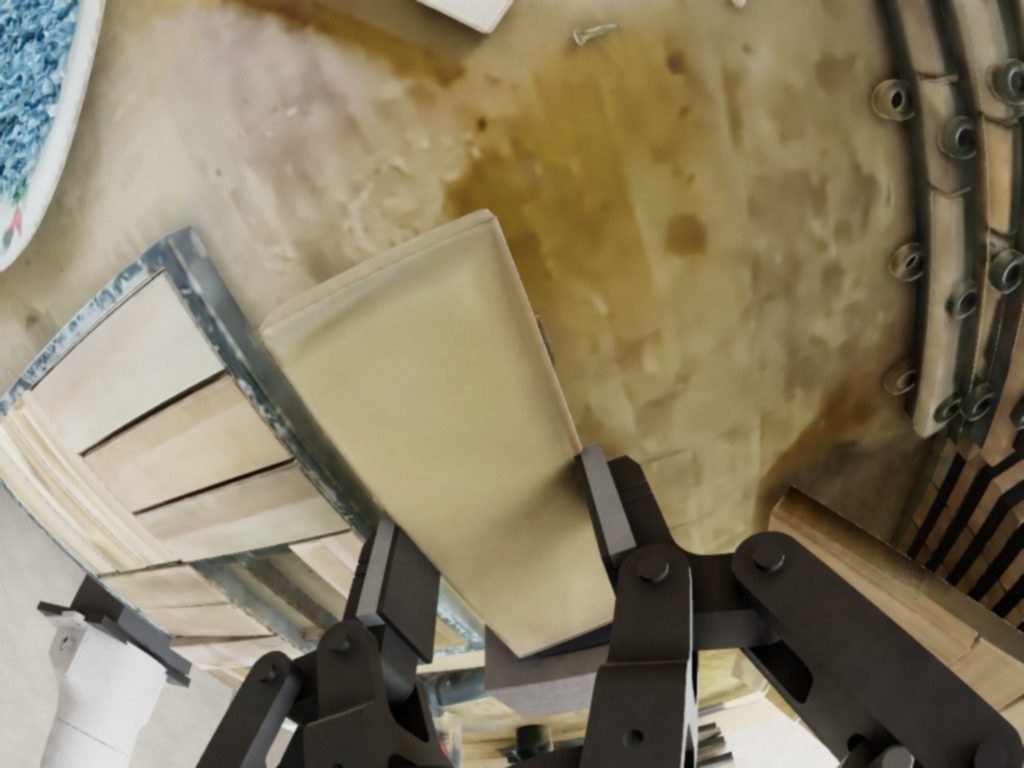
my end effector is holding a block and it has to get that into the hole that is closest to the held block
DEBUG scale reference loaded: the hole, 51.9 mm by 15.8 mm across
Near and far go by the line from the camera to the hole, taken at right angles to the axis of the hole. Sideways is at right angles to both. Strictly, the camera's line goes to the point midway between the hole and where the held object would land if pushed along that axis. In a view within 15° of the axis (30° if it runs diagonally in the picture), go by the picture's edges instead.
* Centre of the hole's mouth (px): (577, 632)
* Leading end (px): (573, 624)
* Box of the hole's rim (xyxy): [512, 598, 648, 662]
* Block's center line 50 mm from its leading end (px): (533, 559)
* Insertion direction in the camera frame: [0.35, 0.77, 0.54]
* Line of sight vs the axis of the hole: 26.9°
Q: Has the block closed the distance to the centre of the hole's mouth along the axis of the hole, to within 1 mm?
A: No
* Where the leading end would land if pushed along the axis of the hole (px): (575, 627)
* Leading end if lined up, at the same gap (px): (575, 629)
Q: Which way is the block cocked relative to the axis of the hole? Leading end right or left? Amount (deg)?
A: Left, 0.7°
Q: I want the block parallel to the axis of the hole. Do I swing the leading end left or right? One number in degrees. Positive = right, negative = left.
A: 0.7
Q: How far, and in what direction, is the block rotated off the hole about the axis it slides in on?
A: 11.7 degrees counterclockwise
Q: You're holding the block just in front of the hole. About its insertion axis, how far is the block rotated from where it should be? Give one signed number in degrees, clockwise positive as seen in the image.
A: -11.7°
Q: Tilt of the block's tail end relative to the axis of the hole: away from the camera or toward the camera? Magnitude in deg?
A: Toward, 0.7°
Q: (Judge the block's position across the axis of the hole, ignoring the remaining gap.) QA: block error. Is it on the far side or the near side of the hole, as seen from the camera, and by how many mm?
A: Far side, 2.5 mm
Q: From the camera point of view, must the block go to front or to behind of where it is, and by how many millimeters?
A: To front, 2.5 mm
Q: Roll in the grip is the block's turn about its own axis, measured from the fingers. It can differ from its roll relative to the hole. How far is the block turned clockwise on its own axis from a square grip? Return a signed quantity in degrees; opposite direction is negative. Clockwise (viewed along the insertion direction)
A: -8.4
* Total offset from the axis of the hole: 2.6 mm
